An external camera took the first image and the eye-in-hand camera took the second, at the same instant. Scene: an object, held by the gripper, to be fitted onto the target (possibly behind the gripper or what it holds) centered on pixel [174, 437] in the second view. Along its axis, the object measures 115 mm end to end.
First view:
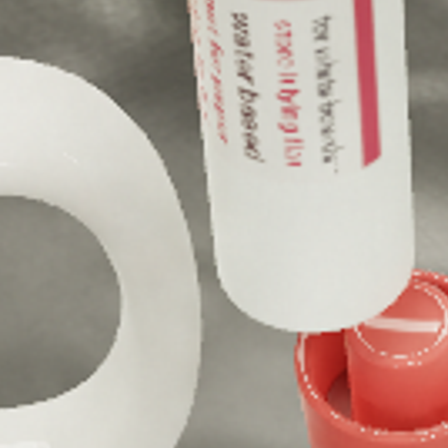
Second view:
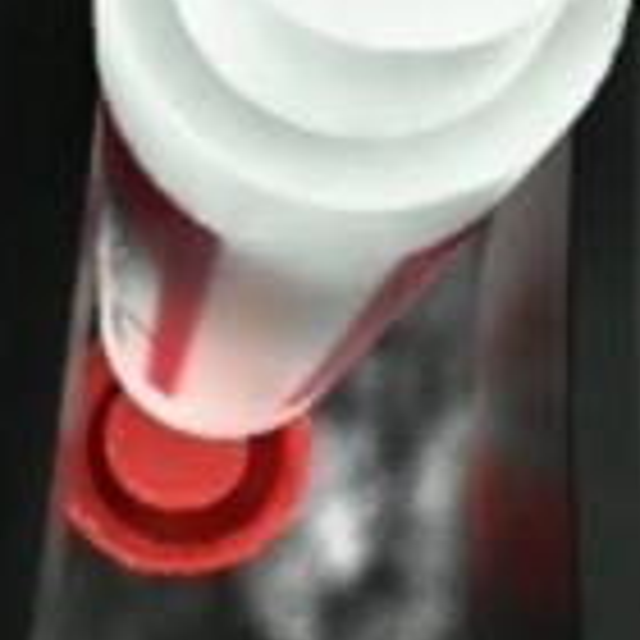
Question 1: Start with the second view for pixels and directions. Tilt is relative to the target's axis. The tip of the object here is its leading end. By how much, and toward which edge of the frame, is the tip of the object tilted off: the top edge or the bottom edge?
2° toward the bottom edge
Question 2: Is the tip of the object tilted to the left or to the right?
The tip is tilted to the left.
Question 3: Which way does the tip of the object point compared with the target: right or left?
Left
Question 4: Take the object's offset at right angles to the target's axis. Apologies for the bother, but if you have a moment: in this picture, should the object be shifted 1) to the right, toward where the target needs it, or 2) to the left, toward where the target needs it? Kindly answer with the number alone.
2
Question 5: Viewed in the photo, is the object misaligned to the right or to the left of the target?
Right
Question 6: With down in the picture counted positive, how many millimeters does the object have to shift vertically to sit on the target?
8.3 mm
